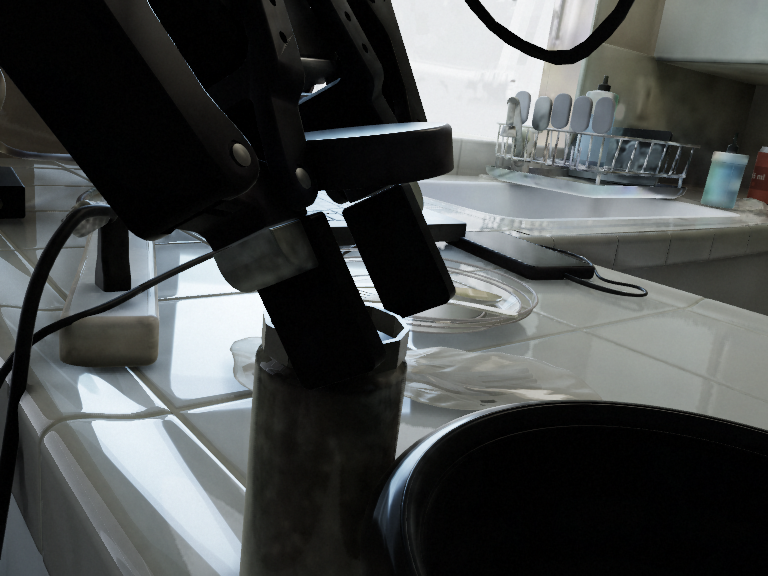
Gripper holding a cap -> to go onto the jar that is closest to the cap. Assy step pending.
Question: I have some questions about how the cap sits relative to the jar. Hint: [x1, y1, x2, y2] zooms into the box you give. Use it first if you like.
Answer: [160, 90, 480, 410]
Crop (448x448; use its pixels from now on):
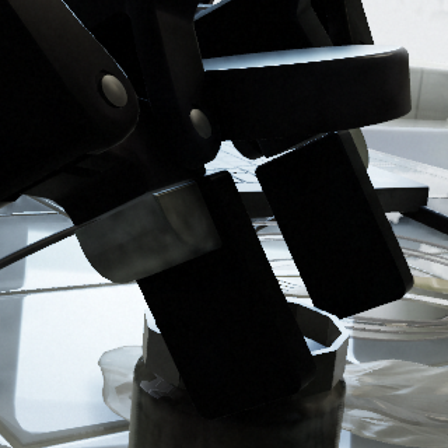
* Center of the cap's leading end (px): (286, 120)
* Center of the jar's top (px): (247, 321)
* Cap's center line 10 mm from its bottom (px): (280, 63)
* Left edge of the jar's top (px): (144, 311)
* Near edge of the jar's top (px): (242, 358)
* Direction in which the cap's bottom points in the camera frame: [0.09, 0.95, 0.28]
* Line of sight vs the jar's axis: 71°
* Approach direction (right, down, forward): [-0.12, 0.96, 0.27]
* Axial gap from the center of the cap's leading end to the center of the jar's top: 38.2 mm
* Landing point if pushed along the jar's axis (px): (263, 323)
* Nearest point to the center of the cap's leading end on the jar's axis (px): (268, 118)
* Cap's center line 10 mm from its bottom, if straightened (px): (292, 63)

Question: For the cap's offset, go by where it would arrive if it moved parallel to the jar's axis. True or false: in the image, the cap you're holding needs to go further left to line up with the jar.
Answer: True

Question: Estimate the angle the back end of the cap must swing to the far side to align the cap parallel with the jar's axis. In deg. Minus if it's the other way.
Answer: 1

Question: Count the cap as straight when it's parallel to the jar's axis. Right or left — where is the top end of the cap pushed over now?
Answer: It is pushed over to the left.

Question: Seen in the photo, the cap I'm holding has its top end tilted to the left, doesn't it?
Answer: Yes
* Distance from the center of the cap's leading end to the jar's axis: 3.1 mm
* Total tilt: 12°
